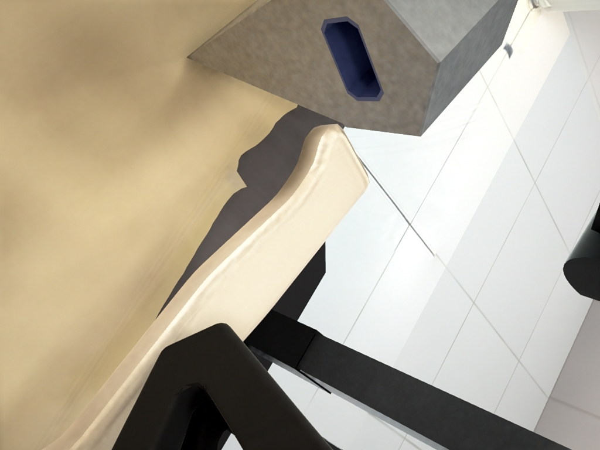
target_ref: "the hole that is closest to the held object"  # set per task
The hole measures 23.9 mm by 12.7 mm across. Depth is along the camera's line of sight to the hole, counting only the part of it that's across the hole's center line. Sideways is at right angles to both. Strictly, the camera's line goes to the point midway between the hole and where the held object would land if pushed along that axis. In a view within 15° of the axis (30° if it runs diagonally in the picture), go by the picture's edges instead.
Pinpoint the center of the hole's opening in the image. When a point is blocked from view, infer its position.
[352, 61]

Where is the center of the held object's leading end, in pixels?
[347, 151]

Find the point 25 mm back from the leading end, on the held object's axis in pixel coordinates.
[287, 220]

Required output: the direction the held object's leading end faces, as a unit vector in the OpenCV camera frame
[0.60, -0.70, 0.40]

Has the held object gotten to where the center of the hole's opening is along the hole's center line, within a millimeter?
No

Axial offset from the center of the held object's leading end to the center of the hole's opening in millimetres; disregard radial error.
24 mm

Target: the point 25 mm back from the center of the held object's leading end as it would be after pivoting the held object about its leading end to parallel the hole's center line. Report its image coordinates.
[284, 218]

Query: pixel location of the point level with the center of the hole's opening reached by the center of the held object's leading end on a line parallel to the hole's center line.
[400, 95]

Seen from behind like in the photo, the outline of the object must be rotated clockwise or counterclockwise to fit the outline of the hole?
clockwise

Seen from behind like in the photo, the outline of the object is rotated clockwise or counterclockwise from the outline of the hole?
counterclockwise

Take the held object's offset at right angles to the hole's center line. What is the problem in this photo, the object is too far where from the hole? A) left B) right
B

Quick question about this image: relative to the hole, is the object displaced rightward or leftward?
It's displaced rightward.

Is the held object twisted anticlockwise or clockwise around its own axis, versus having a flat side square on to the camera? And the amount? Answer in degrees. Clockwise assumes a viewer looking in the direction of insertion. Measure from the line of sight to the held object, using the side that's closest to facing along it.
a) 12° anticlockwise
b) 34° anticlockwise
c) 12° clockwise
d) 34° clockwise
d

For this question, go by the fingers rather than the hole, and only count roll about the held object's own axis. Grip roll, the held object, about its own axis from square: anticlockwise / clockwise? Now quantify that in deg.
7° anticlockwise
